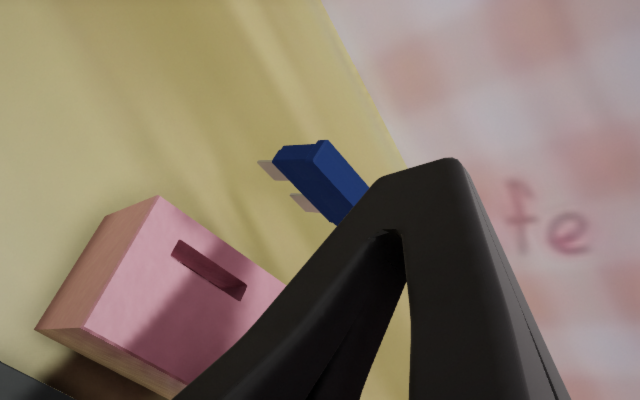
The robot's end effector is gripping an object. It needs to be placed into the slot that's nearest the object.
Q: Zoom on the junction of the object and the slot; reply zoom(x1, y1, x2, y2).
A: zoom(110, 70, 400, 360)
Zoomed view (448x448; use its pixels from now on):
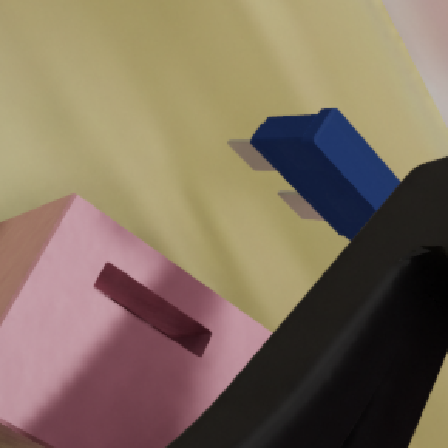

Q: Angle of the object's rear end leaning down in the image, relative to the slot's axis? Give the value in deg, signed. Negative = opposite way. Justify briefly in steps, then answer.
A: Leading end at x=266, y=180
10 mm back along its center line: x=324, y=182
If it were straight, that would be at x=324, y=162
The difference has a component of 19.7 px down in the image
At about 9.5 px/mm, that's 19.7 / 9.5 = 2.1 mm
Its rear end leans asin(2.1 / 10) = 12° that way, so its leading end points up in the image
=> 12

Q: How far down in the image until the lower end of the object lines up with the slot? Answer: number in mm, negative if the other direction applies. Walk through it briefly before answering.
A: Leading end at x=266, y=180, slot at x=155, y=311
Gap along the axis ≈ 27.3 mm
Pushed straight in, it lands at x=144, y=219
Its miss has a component of 91.8 px up in the image
Scale that way ≈ 7.44 px/mm
Offset = 91.8 / 7.44 = 12.3 mm
=> 12.3

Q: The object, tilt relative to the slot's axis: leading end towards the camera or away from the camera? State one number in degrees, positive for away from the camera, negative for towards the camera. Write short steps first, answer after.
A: Leading end at x=266, y=180
10 mm back along its center line: x=324, y=182
If it were straight, that would be at x=324, y=162
The difference has a component of 2.8 px towards the camera
At about 6.97 px/mm, that's 2.8 / 6.97 = 0.4 mm
Its rear end leans asin(0.4 / 10) = 2° that way, so its leading end points away from the camera
=> 2

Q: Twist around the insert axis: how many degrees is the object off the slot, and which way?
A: 2°, clockwise

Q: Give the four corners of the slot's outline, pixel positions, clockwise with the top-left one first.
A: x=106, y=260, x=213, y=332, x=201, y=358, x=92, y=287

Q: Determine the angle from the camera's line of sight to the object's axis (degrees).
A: 38°

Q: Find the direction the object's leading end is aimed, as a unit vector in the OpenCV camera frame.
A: [-0.66, -0.04, 0.75]
